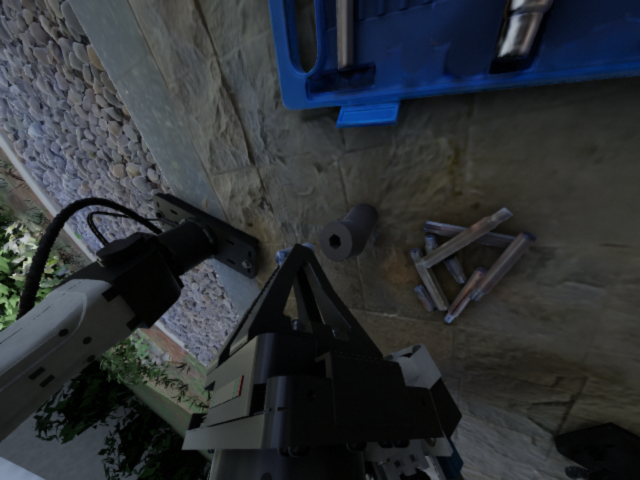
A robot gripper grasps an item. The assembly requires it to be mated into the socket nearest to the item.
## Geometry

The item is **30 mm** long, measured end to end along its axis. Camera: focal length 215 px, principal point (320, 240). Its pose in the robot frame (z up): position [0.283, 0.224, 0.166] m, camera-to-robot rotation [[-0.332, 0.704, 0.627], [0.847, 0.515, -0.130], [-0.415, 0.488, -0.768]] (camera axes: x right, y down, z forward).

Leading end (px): (309, 249)
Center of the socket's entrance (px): (334, 241)
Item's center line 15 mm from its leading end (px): (295, 253)
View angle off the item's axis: 44 degrees
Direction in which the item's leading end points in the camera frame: [0.63, -0.18, 0.76]
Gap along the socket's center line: 19.4 mm
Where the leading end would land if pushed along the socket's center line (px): (325, 245)
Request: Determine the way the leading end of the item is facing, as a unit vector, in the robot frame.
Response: [0.14, 0.34, -0.93]
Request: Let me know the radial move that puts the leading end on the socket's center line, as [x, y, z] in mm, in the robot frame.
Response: [-9.1, 5.1, 0.5]
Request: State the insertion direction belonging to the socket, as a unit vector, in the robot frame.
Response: [0.17, 0.40, -0.90]
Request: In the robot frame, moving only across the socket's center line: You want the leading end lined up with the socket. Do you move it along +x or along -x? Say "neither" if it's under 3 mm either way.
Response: -x
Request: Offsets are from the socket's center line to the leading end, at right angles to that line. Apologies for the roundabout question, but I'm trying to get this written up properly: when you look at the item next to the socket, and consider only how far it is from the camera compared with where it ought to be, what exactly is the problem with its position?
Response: It's too far from the camera
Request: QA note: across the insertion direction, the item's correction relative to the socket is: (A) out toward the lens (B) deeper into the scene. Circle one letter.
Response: A
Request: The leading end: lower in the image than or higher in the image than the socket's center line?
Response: Lower
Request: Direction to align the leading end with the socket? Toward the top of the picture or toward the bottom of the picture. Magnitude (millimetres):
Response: 1.8 mm up
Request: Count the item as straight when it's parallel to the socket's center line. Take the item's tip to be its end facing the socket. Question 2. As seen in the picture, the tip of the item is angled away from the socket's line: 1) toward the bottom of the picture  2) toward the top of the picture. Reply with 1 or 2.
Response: 2
